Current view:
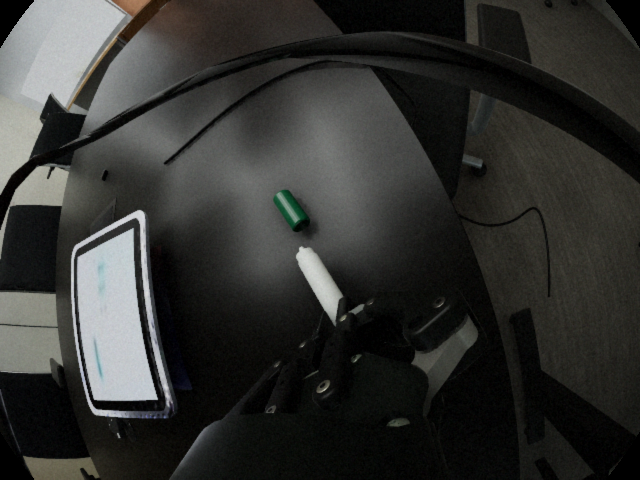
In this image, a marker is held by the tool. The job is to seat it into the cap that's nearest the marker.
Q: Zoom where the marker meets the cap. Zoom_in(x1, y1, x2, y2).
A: zoom_in(220, 220, 340, 340)
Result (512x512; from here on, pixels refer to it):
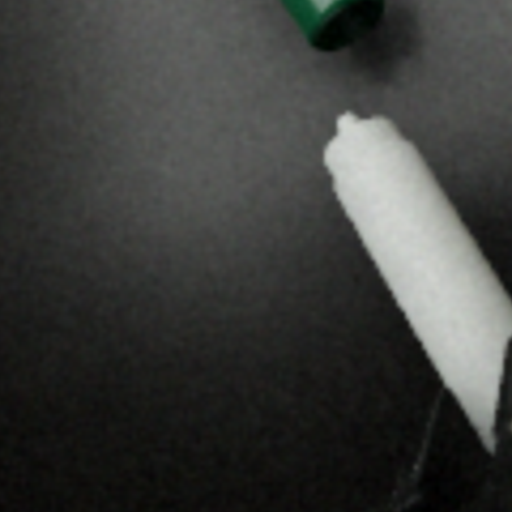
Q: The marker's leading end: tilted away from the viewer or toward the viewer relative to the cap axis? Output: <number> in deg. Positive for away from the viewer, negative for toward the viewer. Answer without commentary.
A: 7
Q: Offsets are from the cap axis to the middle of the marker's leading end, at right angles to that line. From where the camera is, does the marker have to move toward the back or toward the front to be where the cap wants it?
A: back
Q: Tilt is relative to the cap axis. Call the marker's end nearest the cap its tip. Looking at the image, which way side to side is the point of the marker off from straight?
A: Right
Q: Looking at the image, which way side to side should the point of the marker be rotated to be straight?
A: Left
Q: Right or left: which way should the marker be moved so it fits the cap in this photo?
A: right
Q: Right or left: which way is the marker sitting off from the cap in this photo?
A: left
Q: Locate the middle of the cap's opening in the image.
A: (350, 24)
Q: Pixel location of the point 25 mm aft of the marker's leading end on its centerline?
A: (405, 220)
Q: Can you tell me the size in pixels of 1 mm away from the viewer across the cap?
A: 2.1
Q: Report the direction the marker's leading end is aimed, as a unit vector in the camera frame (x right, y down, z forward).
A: [-0.48, -0.74, 0.48]
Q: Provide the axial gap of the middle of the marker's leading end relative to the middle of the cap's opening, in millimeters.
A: 23
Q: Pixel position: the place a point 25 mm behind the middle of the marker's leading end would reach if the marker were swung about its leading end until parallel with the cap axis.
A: (415, 220)
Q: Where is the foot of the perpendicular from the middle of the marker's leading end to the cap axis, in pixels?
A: (408, 106)
